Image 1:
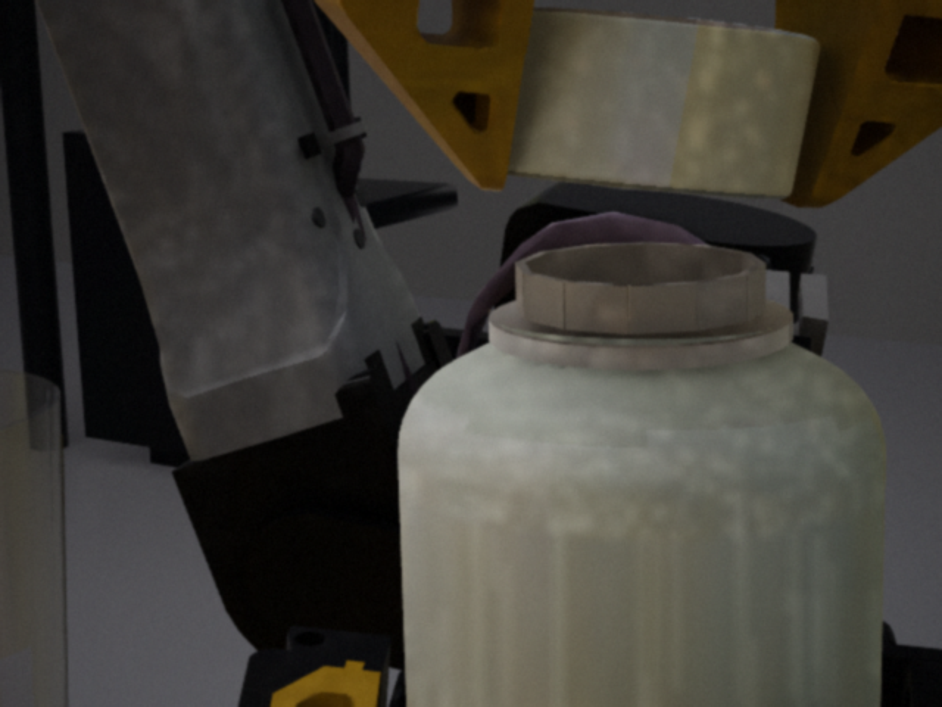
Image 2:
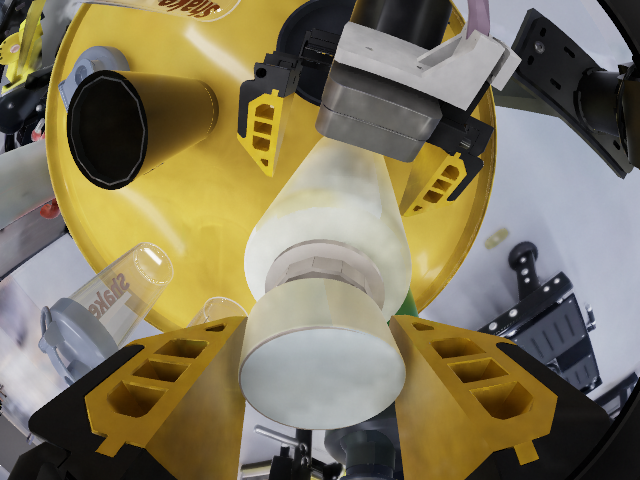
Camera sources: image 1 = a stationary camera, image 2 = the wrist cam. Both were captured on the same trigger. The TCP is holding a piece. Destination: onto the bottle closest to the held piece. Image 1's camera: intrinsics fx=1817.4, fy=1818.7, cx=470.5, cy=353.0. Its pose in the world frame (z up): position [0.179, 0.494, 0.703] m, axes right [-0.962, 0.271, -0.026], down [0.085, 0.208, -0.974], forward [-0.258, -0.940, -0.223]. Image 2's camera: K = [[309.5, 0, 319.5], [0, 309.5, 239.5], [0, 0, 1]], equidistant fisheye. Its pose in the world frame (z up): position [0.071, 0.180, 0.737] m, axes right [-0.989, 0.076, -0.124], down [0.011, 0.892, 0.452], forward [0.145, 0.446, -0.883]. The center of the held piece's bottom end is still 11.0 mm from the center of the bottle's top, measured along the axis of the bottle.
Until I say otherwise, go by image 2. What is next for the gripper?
Tilt the piece's back end 8 deg to the left and 6 deg away from the viewer, pivoting on its leading end. Then slide it straight on.
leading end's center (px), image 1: (637, 187)
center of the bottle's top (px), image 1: (637, 262)
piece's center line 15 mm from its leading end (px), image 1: (649, 82)
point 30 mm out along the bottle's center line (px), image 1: (636, 53)
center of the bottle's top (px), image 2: (319, 311)
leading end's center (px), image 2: (315, 333)
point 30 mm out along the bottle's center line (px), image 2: (306, 380)
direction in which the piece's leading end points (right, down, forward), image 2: [-0.03, -0.39, 0.92]
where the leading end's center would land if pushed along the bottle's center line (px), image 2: (319, 311)
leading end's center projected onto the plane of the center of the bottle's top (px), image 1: (637, 262)
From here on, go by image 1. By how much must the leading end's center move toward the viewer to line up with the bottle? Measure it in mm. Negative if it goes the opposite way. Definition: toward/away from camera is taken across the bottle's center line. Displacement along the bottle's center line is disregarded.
0.3
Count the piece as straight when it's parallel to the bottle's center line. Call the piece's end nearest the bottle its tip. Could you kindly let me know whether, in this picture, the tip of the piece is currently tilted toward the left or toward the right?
The tip is tilted toward the left.
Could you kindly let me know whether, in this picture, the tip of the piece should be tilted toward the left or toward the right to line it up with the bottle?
The tip should be tilted toward the right.
